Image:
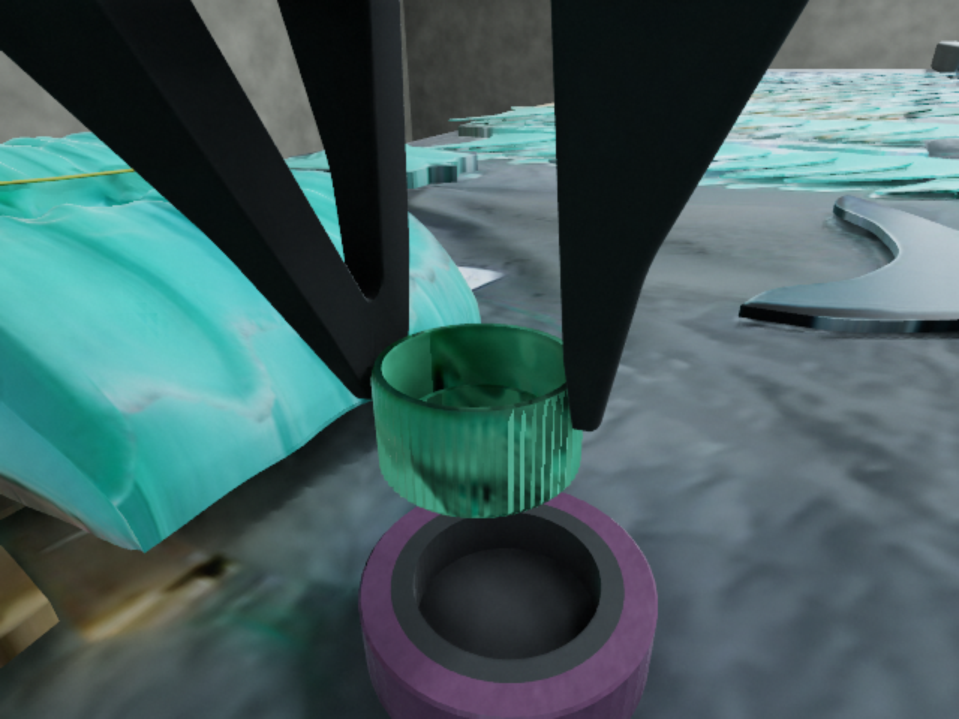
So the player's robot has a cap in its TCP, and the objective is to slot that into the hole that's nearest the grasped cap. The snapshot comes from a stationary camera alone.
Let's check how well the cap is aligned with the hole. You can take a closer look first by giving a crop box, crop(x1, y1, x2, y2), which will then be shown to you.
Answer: crop(300, 199, 820, 719)
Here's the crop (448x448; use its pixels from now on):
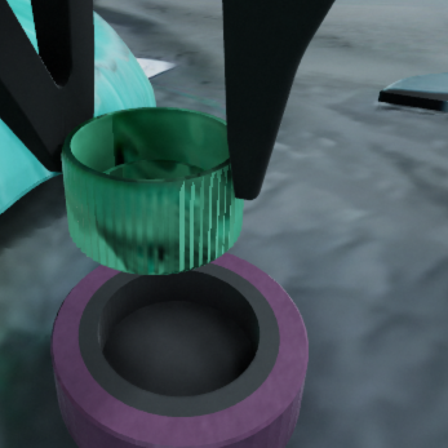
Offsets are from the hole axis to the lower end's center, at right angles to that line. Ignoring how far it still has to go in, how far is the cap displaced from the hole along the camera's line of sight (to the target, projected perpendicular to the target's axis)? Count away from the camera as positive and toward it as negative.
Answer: -1.6 mm
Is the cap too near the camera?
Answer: Yes
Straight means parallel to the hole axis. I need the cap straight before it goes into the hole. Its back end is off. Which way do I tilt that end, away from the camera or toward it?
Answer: Toward the camera.
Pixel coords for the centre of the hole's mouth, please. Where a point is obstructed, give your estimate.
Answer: (178, 324)
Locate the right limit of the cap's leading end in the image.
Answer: (241, 222)
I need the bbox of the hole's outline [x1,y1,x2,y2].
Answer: [98, 269, 259, 396]
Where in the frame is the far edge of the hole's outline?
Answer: (176, 269)
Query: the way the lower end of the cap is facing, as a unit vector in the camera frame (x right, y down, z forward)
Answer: [0.02, 0.91, 0.42]
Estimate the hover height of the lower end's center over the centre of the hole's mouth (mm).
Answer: 27.8 mm
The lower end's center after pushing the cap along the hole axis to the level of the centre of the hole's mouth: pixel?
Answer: (157, 330)
